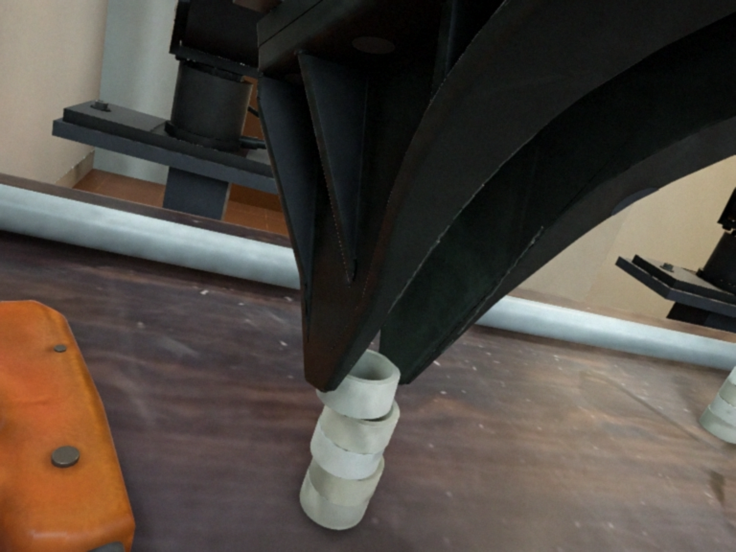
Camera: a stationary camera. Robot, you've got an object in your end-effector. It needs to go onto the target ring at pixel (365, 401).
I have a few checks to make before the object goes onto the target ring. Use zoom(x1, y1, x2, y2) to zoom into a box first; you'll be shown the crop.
zoom(210, 280, 410, 480)
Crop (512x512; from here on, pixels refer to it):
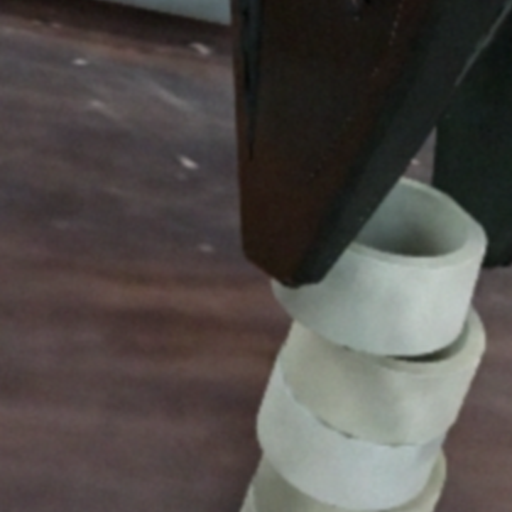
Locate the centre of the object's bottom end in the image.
[367, 299]
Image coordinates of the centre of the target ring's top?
[396, 310]
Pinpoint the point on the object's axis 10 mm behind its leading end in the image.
[389, 217]
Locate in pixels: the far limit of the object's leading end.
[384, 256]
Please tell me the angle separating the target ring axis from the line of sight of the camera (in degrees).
56
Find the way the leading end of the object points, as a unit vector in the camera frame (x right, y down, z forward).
[-0.24, 0.93, 0.28]
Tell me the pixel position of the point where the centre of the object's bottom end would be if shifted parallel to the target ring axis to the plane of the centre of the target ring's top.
[358, 324]
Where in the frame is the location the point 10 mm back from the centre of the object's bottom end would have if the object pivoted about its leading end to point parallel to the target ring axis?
[394, 223]
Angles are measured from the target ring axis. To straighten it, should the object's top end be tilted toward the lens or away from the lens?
Toward the lens, 4 degrees.
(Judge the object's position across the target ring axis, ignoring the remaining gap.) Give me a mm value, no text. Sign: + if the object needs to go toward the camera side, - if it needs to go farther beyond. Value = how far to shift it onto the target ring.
-5
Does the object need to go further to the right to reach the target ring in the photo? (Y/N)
Y
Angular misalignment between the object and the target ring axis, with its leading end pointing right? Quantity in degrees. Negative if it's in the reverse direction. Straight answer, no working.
4
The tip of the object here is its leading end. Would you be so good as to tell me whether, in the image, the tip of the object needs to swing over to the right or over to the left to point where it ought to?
It needs to swing 4° over to the left.
